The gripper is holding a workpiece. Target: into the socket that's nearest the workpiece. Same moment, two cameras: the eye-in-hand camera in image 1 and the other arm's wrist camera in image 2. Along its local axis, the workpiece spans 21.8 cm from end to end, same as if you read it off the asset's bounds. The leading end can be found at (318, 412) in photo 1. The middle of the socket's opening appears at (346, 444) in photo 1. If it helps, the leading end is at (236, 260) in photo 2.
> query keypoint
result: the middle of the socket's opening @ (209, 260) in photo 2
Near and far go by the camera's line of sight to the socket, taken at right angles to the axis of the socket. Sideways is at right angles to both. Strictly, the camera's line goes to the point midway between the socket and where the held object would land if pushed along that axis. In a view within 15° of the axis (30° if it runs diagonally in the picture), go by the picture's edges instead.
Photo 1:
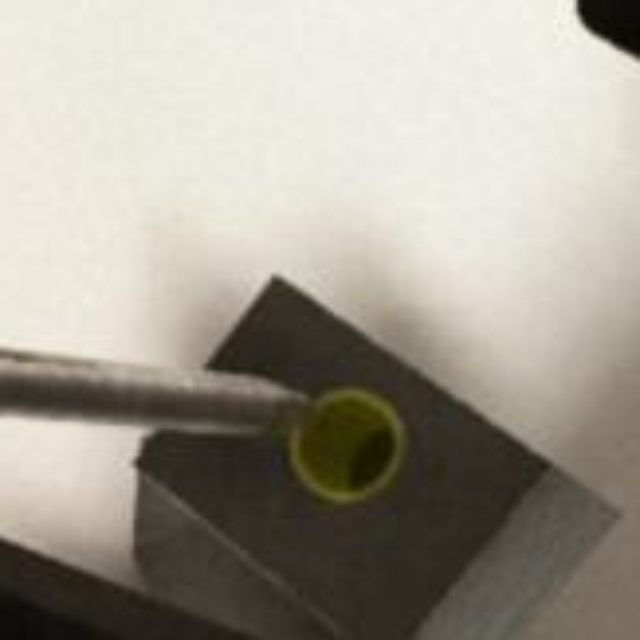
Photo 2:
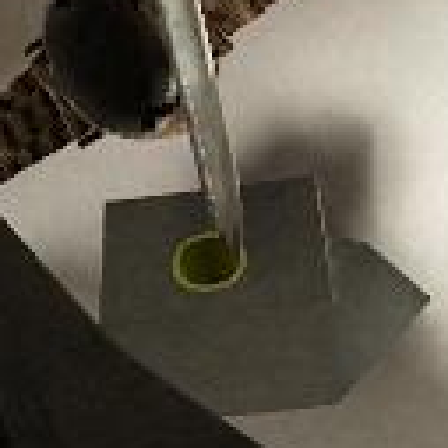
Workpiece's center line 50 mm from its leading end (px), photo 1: (70, 389)

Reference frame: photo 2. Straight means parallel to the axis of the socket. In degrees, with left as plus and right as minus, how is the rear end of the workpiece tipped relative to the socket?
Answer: +3°

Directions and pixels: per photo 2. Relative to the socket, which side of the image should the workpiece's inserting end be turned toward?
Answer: Left
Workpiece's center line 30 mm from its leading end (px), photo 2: (199, 92)

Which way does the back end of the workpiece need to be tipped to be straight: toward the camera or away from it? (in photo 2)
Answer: The back end needs to be tipped toward the camera.

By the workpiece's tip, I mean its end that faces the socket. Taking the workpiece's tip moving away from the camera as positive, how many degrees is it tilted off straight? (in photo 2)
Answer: -10°

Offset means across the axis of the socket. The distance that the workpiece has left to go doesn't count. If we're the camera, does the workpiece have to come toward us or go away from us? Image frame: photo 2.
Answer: away from us

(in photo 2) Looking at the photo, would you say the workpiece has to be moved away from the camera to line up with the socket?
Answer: Yes
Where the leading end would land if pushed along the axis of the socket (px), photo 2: (236, 262)
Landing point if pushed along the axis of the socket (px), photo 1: (321, 414)
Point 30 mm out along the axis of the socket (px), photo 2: (185, 115)

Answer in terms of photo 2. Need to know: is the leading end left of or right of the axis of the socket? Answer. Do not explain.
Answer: Right

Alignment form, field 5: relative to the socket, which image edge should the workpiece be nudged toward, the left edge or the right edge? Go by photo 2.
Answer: Left edge
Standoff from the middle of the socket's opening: 0.7 mm

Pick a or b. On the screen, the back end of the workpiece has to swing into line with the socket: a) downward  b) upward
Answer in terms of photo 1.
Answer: b

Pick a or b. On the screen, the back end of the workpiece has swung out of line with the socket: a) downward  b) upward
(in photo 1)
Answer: a
